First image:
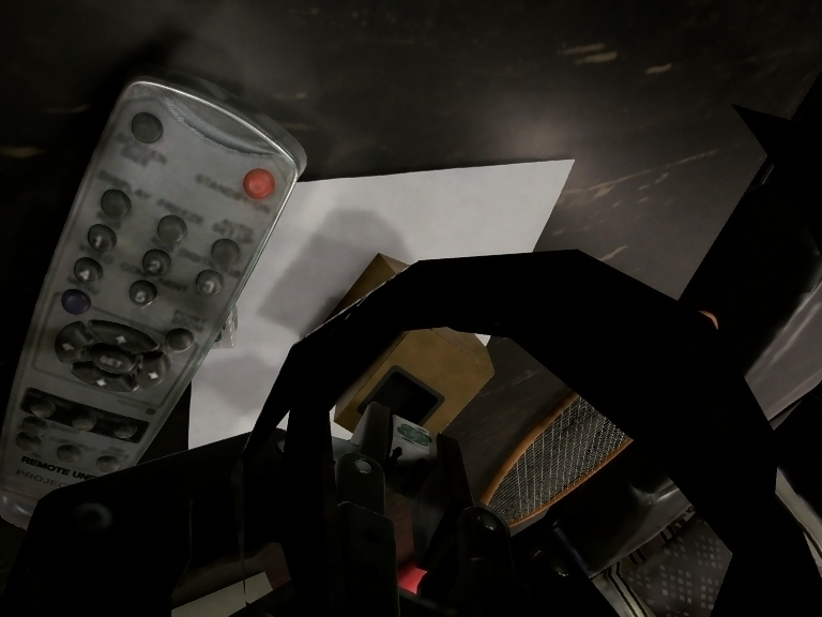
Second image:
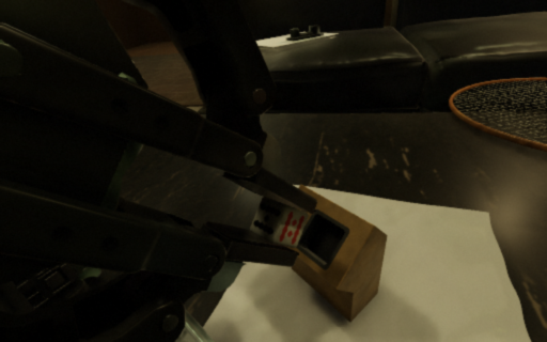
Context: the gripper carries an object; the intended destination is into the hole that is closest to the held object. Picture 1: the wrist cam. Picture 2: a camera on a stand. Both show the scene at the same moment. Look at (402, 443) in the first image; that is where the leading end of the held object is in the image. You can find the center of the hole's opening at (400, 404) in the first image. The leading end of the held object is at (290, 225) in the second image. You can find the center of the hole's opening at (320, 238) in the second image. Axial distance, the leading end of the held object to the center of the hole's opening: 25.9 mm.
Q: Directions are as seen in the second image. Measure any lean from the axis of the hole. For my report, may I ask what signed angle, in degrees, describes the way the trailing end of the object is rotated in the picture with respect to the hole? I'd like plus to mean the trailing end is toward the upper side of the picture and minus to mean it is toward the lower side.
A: -4.2°

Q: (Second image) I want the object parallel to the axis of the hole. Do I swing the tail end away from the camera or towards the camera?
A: towards

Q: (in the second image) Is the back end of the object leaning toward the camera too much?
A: No

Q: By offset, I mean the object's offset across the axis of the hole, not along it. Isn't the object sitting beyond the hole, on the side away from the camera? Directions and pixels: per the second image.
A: Yes

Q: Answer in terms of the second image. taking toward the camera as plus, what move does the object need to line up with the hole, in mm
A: +1.5 mm

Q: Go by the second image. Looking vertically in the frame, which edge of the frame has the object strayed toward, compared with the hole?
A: The bottom edge

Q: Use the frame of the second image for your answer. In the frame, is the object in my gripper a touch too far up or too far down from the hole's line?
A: down

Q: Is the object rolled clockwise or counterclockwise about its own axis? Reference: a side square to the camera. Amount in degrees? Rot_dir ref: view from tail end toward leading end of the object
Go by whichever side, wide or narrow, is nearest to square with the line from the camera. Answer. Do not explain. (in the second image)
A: 5.5 degrees clockwise

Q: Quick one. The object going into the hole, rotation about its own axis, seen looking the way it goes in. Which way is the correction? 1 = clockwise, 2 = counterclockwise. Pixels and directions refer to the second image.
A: 1

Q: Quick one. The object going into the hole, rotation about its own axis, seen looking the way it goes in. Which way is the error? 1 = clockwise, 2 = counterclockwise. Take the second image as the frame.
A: 2

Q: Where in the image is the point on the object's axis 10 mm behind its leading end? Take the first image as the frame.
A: (402, 459)

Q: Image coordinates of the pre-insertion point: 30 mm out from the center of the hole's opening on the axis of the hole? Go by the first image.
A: (402, 455)

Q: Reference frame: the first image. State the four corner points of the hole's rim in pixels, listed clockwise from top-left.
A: (395, 370), (439, 399), (406, 437), (362, 409)

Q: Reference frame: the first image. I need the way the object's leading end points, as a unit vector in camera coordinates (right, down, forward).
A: [-0.01, -0.27, 0.96]

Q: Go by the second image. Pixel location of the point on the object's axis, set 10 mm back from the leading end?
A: (276, 220)

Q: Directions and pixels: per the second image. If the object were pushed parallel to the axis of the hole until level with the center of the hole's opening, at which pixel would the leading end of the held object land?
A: (317, 238)

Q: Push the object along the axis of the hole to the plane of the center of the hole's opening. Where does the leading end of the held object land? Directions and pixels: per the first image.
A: (401, 400)

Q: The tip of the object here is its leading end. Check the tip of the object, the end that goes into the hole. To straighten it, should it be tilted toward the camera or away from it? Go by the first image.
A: Toward the camera

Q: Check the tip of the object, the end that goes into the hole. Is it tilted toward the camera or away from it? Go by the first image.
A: Away from it
